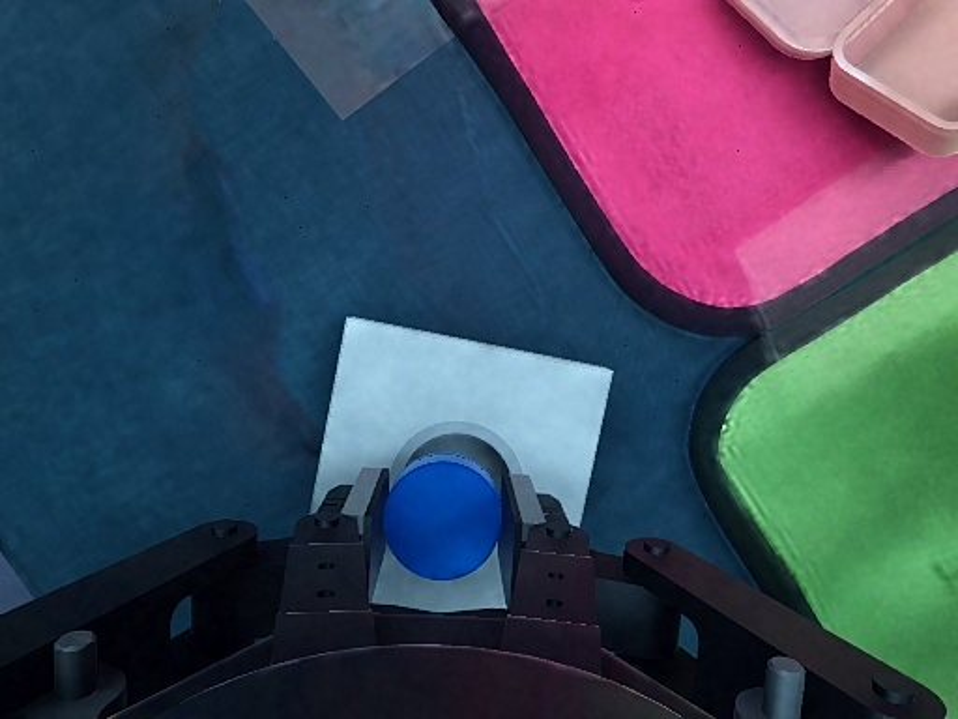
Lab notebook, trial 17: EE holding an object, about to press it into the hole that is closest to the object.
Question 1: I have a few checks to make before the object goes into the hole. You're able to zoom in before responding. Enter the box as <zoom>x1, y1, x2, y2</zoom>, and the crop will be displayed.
<zoom>330, 360, 540, 570</zoom>
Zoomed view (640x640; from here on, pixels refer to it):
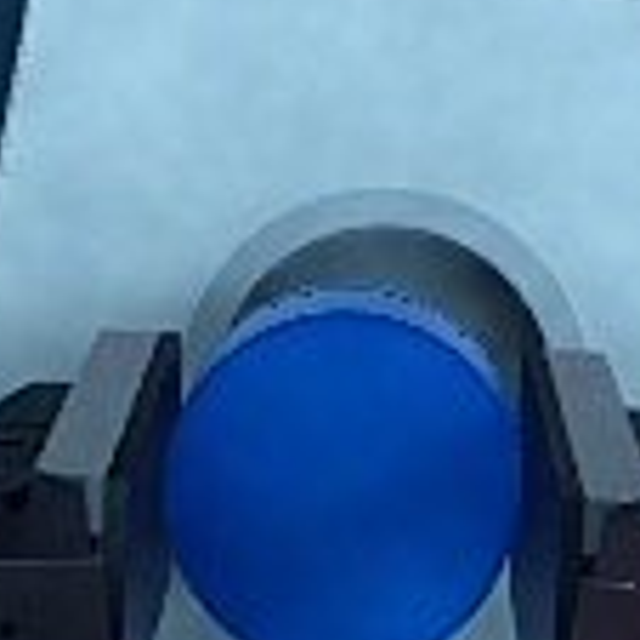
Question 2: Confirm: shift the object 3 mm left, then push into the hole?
No. That move goes the wrong way. Swing the object's back end 5 degrees down in the image, pivoting on its leading end. Shift the object 3 mm right. Then push it straight in.
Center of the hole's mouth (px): (384, 394)
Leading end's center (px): (347, 455)
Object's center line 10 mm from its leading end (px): (345, 478)
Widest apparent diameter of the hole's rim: 339 px
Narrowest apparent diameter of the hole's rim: 335 px
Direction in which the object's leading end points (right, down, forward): [-0.04, 0.02, 1.00]
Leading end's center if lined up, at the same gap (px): (382, 454)
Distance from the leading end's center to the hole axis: 3 mm
